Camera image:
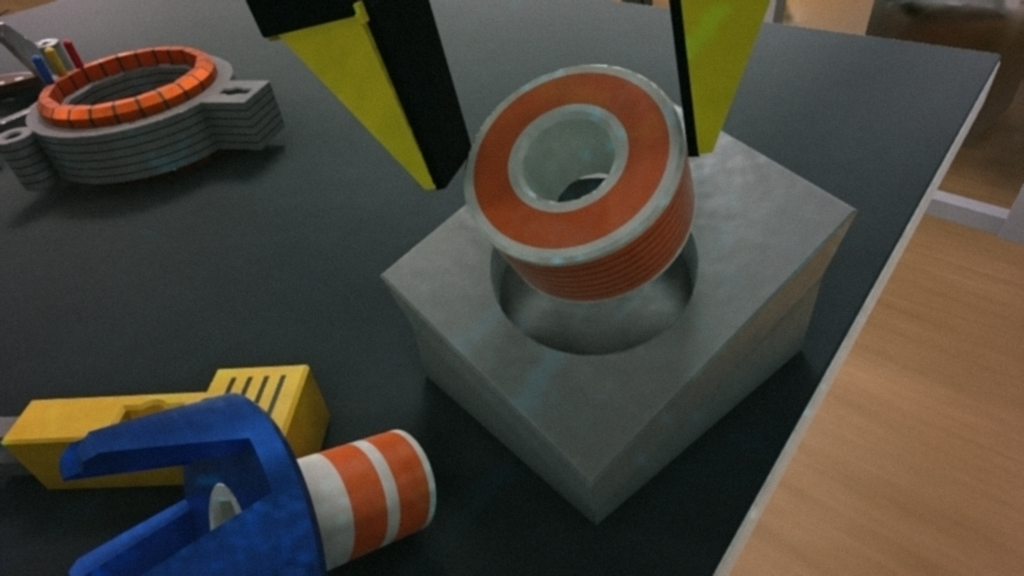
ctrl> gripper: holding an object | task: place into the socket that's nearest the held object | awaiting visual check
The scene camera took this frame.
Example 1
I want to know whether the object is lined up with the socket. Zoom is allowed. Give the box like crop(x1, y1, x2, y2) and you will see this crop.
crop(370, 110, 760, 500)
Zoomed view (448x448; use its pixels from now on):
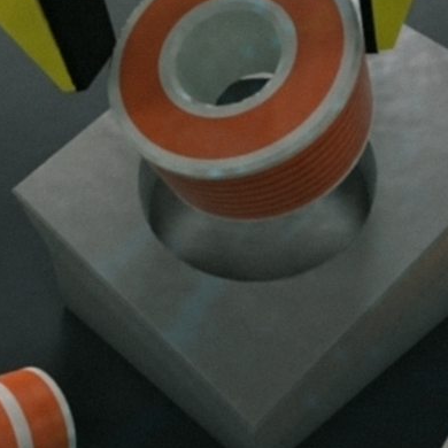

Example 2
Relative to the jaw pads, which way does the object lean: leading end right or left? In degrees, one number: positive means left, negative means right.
0

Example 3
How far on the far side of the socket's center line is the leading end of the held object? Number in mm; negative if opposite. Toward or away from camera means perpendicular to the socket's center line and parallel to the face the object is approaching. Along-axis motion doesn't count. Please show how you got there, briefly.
Leading end at (257, 117), socket at (254, 172)
Gap along the axis ≈ 8.9 mm
Pushed straight in, it lands at (259, 142)
Its miss has a component of 28.8 px farther from the camera
Scale that way ≈ 4.14 px/mm
Offset = 28.8 / 4.14 = 7.0 mm
Answer: 7.0

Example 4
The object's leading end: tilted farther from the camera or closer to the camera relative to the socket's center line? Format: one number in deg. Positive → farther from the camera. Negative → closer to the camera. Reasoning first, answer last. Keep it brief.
Leading end at (257, 117)
20 mm back along its center line: (230, 64)
If it were straight, that would be at (253, 49)
The difference has a component of 10.2 px closer to the camera
At about 4.51 px/mm, that's 10.2 / 4.51 = 2.3 mm
Its tail end leans asin(2.3 / 20) = 7° that way, so its leading end points farther from the camera
Answer: 7

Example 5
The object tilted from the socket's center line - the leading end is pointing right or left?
right

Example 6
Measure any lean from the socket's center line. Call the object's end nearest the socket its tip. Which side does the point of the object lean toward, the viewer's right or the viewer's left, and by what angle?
The viewer's right, 12°
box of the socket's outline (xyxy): [137, 78, 376, 281]
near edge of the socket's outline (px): (262, 281)
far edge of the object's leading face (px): (248, 25)
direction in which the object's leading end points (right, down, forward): [0.35, 0.36, 0.87]
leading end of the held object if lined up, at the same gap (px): (252, 147)
